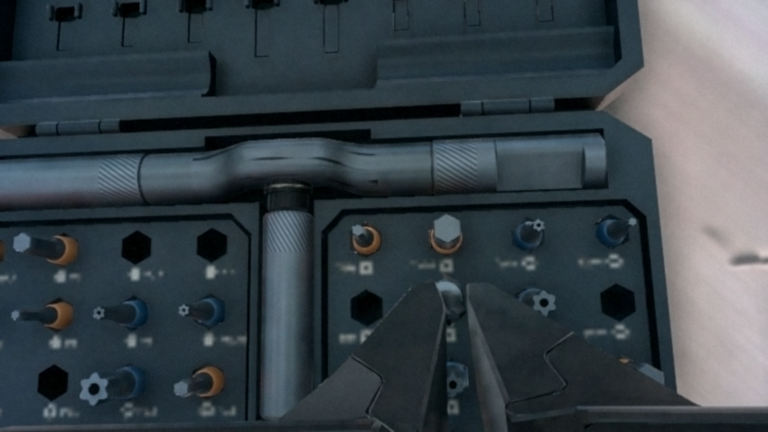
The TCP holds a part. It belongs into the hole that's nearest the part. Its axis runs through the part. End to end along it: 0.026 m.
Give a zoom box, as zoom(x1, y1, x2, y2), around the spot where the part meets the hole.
zoom(390, 240, 510, 360)
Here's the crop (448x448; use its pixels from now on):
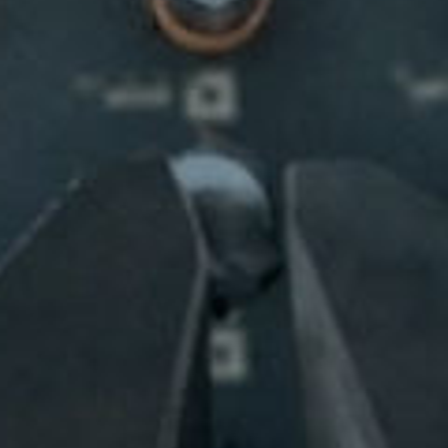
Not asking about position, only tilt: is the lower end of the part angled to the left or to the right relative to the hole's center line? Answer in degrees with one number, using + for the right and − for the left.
-3
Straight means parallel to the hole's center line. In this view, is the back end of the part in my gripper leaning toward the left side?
No
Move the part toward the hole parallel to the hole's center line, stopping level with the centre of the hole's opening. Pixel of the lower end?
(190, 199)
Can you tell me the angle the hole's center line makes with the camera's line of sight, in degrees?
2
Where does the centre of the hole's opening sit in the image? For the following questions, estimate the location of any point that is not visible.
(219, 246)
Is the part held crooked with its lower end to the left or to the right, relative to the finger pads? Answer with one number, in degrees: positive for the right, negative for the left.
-1
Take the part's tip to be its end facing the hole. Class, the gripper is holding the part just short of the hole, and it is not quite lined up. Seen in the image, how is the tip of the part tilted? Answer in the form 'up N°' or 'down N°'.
up 12°
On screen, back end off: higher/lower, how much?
Lower, 12°
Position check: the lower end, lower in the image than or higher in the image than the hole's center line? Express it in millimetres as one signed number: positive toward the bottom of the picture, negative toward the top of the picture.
-3
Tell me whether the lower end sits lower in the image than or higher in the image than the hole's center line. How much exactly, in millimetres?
3 mm higher
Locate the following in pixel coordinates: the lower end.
(191, 187)
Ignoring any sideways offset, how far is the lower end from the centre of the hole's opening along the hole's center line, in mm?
Can't tell exactly from nearly end-on: about 5 to 20 mm. A look from the side would help.
